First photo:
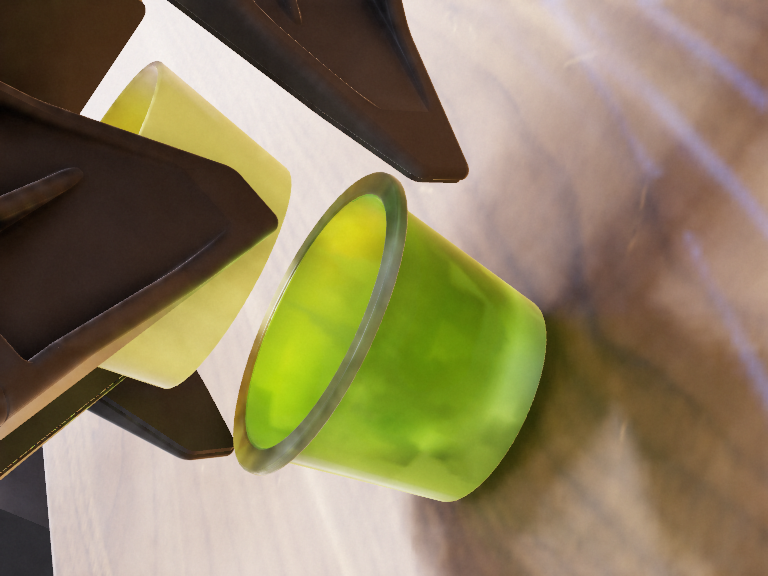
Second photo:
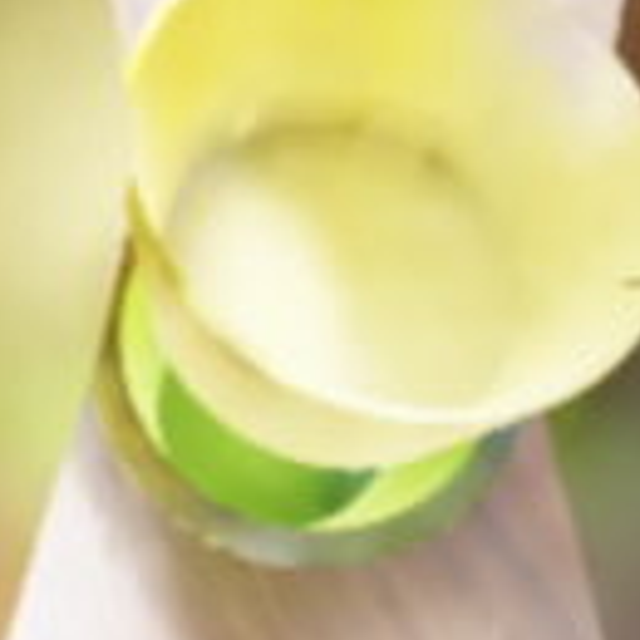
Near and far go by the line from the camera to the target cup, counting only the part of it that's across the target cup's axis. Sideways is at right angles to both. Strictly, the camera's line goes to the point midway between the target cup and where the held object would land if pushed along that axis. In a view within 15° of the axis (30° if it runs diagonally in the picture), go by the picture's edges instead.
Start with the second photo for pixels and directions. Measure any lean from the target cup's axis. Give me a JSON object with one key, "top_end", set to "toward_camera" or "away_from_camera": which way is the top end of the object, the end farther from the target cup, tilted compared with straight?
{"top_end": "away_from_camera"}
